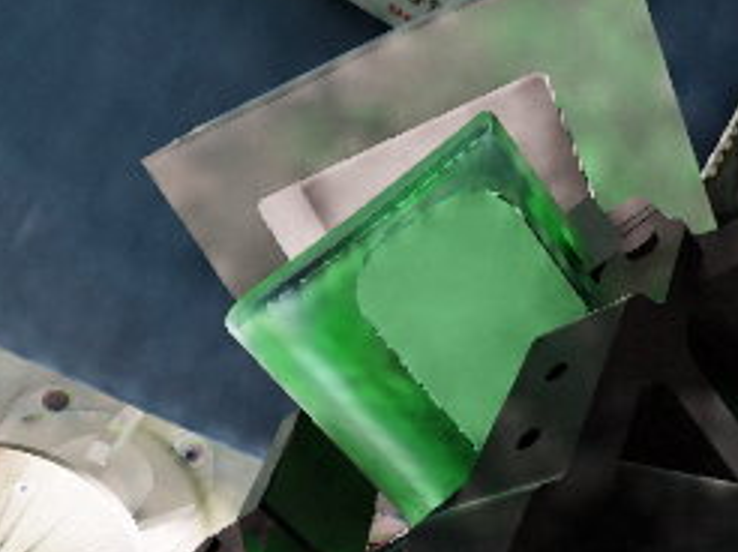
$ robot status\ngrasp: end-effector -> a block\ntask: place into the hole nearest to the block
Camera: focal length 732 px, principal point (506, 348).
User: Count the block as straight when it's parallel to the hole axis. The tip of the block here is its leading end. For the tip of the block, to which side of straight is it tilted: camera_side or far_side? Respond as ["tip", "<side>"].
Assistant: ["tip", "far_side"]

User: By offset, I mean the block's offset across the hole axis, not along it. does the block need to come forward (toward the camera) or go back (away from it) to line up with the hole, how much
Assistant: forward, 5.5 mm

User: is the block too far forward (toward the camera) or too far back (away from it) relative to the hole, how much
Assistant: too far back, 5.5 mm

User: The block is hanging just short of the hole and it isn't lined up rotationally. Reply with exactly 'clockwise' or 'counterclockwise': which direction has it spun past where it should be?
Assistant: counterclockwise

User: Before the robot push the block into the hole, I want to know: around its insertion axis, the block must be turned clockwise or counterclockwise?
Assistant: Clockwise

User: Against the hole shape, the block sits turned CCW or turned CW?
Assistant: CCW

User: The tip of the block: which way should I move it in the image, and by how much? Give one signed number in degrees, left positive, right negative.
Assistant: 2°

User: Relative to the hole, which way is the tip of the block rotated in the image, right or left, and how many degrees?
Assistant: Right, 2 degrees
